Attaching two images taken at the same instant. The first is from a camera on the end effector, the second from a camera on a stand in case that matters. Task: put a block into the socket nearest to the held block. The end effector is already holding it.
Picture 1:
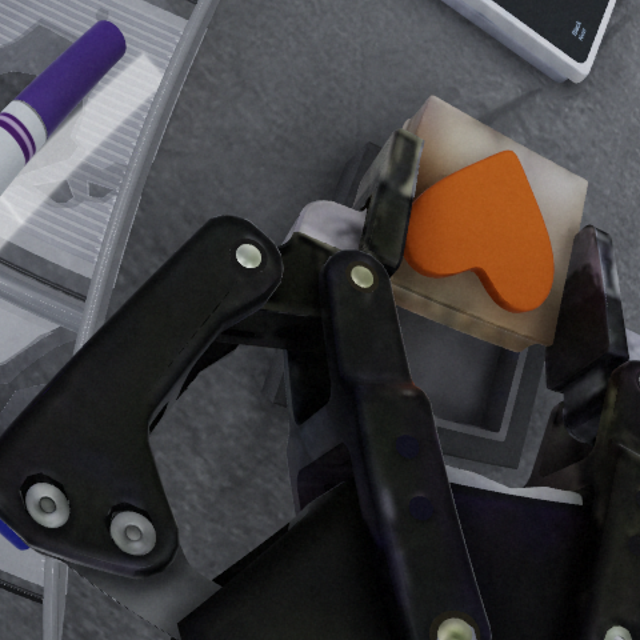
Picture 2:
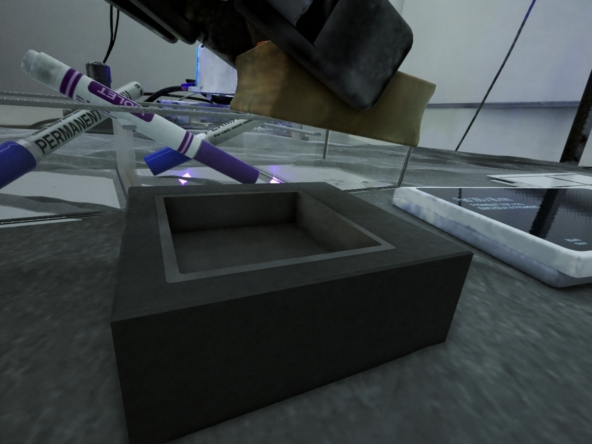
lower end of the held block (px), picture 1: (458, 237)
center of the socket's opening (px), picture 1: (444, 336)
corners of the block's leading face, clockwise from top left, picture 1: (404, 121), (551, 200), (517, 353), (340, 280)
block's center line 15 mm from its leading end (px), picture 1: (485, 223)
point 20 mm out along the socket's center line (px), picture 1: (473, 337)
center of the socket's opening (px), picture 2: (259, 218)
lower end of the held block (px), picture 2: (313, 126)
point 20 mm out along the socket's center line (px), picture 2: (262, 150)
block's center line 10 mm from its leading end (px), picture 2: (319, 95)
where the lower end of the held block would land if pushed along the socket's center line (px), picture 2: (306, 200)
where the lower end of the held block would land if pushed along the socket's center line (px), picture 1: (423, 248)
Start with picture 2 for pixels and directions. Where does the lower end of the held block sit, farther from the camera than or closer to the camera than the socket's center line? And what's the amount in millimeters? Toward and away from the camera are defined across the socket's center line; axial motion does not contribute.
23 mm farther
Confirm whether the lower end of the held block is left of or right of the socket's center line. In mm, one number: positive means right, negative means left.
15
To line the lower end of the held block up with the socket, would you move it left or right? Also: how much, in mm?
15 mm left
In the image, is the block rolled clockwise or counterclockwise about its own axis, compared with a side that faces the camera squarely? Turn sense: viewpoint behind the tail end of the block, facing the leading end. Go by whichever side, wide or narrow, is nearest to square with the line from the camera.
counterclockwise
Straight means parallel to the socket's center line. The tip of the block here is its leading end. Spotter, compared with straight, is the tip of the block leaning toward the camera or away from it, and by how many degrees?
Toward the camera, 3°
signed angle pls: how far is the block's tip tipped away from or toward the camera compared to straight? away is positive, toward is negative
-3°
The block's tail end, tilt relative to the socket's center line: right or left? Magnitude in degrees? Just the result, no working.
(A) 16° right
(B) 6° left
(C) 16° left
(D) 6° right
D
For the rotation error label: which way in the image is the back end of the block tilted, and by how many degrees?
Right, 6°
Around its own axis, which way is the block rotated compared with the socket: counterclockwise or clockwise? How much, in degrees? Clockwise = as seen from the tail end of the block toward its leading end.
3° clockwise
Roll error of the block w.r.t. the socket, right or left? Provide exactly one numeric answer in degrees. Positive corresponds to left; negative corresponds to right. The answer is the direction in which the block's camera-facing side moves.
3
